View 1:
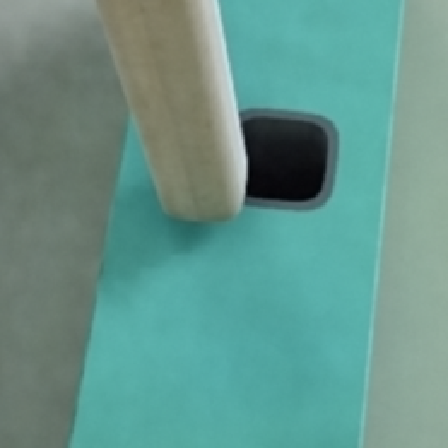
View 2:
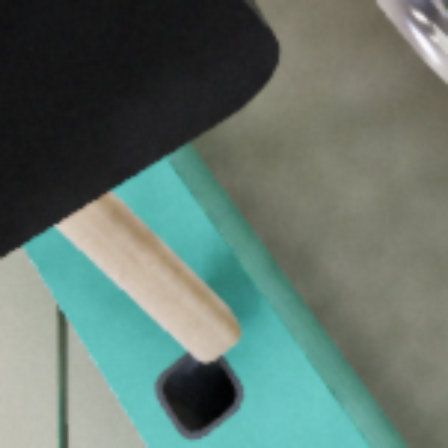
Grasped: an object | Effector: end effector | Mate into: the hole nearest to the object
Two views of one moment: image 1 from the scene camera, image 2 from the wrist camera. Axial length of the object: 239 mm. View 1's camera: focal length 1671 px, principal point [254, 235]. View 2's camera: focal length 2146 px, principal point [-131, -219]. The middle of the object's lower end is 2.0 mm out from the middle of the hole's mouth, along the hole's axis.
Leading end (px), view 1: [204, 184]
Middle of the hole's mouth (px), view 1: [279, 158]
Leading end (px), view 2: [213, 332]
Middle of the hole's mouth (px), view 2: [199, 391]
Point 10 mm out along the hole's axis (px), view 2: [175, 376]
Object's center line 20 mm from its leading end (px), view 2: [156, 278]
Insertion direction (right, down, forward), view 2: [0.48, 0.44, 0.76]
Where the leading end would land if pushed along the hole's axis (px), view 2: [217, 336]
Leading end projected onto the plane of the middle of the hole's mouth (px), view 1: [205, 193]

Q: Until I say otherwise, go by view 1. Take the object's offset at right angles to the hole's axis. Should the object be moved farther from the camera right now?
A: Yes

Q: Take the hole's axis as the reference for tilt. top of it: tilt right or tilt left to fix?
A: right

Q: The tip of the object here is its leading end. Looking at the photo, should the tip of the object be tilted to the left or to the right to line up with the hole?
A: To the left.

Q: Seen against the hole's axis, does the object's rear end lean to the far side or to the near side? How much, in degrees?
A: 9° to the near side

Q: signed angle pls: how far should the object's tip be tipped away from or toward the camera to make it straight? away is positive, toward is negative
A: -9°
